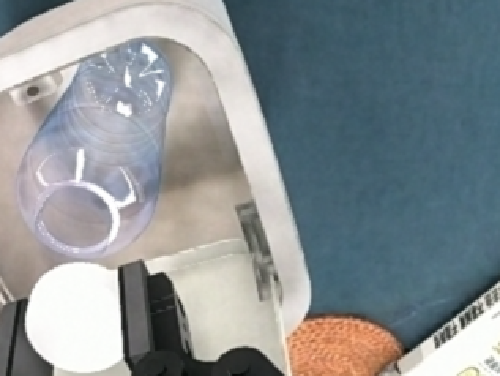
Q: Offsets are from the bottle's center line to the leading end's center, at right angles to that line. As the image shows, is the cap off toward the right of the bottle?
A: Yes
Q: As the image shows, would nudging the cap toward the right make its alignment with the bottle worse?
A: Yes
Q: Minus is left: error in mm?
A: 10.7 mm
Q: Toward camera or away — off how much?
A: 2.2 mm away from the camera.
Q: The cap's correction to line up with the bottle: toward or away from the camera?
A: Toward
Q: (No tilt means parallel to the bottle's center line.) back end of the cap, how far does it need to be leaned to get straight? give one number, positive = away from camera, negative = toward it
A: +9°
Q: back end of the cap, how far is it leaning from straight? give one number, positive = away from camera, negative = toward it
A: -9°
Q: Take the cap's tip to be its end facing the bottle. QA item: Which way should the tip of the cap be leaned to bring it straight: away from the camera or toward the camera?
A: The tip should be leaned 9° toward the camera.
